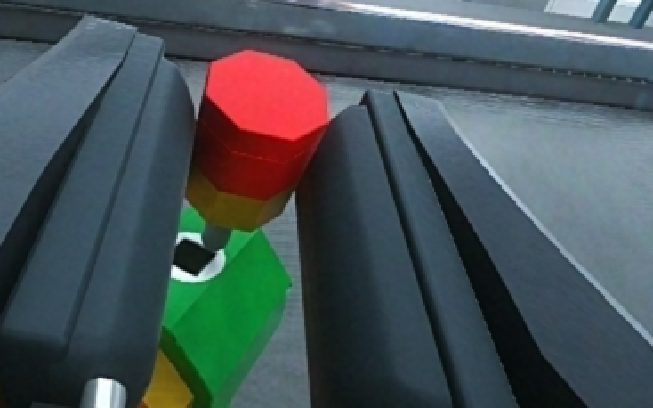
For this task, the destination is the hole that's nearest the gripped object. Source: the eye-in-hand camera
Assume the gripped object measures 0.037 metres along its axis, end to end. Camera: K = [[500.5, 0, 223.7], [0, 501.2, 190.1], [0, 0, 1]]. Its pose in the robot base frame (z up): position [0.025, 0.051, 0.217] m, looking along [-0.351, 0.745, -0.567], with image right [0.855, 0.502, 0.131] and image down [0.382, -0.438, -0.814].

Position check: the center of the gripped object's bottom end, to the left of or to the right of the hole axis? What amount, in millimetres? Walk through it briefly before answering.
Leading end at (212, 244), hole at (190, 255)
Gap along the axis ≈ 1.6 mm
Pushed straight in, it lands at (211, 250)
Its miss has a component of 20.6 px right
Scale that way ≈ 5.44 px/mm
Offset = 20.6 / 5.44 = 3.8 mm
Answer: 3.8 mm right

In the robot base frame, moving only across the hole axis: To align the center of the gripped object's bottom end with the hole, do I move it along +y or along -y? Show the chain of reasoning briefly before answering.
Move right ≈ -3.8 mm, along [0.89, 0.46, 0.00]
Move to the far side ≈ -2.1 mm, along [-0.46, 0.89, 0.00]
y: -3.8 × 0.46 + -2.1 × 0.89 = -3.6 mm
Answer: -y

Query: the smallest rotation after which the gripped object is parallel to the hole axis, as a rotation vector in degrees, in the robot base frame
[-11, -13, 0]

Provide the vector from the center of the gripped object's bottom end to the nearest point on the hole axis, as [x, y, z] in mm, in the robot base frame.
[-2.4, -3.6, 0.0]

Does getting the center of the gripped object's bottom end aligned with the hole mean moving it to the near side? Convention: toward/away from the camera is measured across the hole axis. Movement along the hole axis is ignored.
yes

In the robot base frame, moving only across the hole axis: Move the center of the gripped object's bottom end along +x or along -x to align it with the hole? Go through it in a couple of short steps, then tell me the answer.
Move right ≈ -3.8 mm, along [0.89, 0.46, 0.00]
Move to the far side ≈ -2.1 mm, along [-0.46, 0.89, 0.00]
x: -3.8 × 0.89 + -2.1 × -0.46 = -2.4 mm
Answer: -x

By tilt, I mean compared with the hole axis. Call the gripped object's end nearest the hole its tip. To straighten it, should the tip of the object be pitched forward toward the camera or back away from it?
The tip should be pitched forward toward the camera.

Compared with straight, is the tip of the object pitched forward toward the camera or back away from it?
The tip is pitched back away from the camera.

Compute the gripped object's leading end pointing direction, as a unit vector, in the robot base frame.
[-0.22, 0.20, -0.96]

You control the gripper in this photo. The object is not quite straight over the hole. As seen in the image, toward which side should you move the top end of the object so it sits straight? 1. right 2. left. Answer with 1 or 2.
2
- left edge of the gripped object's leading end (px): (200, 241)
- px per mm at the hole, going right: 5.5
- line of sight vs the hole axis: 48 degrees
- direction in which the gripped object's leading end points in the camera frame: [-0.21, 0.61, 0.76]
